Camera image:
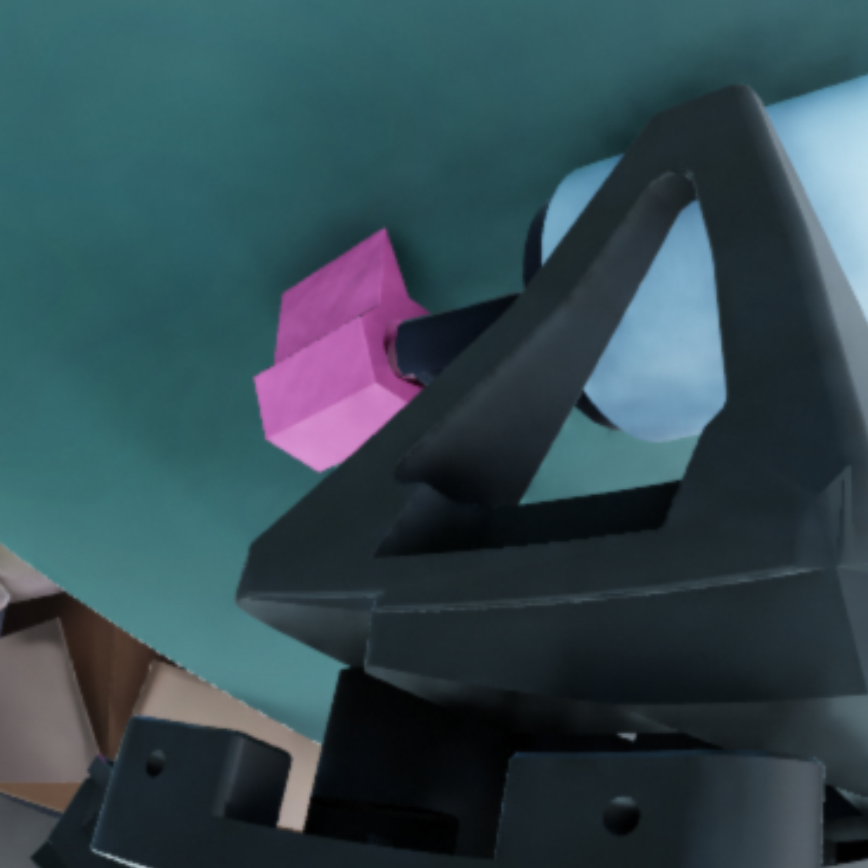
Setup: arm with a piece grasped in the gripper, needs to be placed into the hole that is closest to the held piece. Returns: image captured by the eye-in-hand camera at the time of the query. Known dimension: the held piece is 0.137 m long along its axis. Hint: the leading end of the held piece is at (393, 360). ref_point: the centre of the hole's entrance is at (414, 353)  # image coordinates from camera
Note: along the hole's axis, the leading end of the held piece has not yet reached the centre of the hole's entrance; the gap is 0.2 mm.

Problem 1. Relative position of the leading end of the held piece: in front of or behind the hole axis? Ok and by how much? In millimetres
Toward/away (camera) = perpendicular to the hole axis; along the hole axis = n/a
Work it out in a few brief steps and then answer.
Leading end at (393, 360), hole at (414, 353)
Gap along the axis ≈ 0.2 mm
Pushed straight in, it lands at (392, 360)
Its miss has a component of 22.8 px toward the viewer
Scale that way ≈ 4.26 px/mm
Offset = 22.8 / 4.26 = 5.4 mm
So: 5.4 mm in front

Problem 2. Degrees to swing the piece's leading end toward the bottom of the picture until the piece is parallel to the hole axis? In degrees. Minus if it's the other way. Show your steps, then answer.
Leading end at (393, 360)
50 mm back along its center line: (663, 293)
If it were straight, that would be at (622, 229)
The difference has a component of 76.1 px toward the bottom of the picture
At about 7.33 px/mm, that's 76.1 / 7.33 = 10.4 mm
Its tail end leans asin(10.4 / 50) = 12° that way, so its leading end points toward the top of the picture
So: 12

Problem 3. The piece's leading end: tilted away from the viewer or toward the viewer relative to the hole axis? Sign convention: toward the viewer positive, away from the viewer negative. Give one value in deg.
2
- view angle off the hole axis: 46°
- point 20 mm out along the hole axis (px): (497, 308)
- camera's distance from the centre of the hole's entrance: 20.0 cm
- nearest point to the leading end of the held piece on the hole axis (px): (415, 353)
